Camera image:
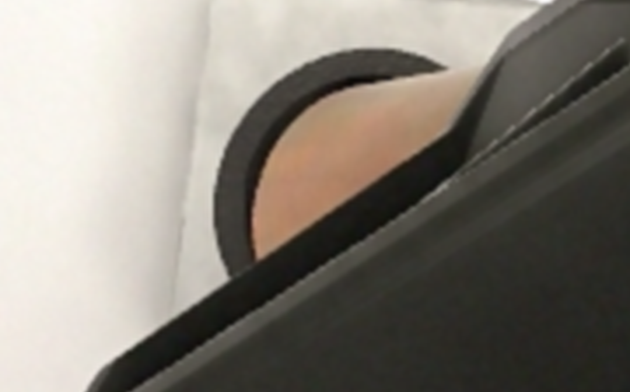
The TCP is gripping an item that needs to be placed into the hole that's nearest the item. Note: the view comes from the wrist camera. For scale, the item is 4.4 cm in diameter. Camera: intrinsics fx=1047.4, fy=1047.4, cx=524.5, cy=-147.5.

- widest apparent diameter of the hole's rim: 256 px
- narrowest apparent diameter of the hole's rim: 238 px
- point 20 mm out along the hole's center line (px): x=376, y=230
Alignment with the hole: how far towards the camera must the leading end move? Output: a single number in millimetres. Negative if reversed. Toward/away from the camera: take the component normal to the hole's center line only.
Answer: -0.4
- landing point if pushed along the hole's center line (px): x=369, y=195
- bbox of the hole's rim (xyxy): [242, 74, 487, 323]
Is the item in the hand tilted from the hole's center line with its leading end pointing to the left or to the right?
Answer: left
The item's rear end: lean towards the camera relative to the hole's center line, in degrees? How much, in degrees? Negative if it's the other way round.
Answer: +7
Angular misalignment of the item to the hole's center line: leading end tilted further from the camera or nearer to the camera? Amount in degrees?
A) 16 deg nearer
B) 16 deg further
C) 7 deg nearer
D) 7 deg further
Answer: D
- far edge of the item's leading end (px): x=412, y=332
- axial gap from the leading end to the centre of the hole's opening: 10.5 mm
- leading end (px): x=373, y=211
